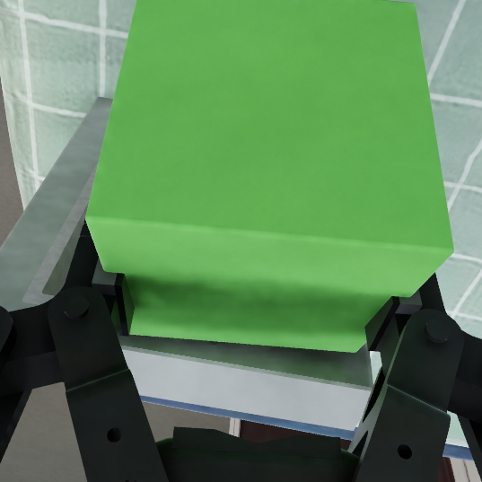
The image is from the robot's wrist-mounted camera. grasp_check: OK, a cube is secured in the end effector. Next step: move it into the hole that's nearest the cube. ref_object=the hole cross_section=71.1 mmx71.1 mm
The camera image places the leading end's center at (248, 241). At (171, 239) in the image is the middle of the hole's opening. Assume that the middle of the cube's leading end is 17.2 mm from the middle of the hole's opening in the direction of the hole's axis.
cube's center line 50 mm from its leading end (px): (266, 153)
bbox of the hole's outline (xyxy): [41, 170, 270, 330]
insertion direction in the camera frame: [-0.13, 0.76, 0.64]
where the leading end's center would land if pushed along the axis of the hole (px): (240, 277)

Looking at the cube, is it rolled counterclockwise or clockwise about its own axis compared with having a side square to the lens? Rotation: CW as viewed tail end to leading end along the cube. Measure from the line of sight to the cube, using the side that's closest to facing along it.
counterclockwise

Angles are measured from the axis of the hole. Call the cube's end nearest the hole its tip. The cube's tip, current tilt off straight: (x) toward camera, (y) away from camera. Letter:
y

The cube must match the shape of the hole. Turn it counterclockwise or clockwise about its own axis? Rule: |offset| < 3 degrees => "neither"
clockwise

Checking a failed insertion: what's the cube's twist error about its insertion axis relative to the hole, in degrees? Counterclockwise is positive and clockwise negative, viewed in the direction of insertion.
4.0°

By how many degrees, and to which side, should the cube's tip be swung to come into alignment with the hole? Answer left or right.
2.2 degrees, left

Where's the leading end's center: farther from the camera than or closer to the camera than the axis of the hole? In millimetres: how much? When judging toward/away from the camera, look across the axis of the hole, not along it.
closer, 14.6 mm

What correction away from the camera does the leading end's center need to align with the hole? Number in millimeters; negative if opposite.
14.6
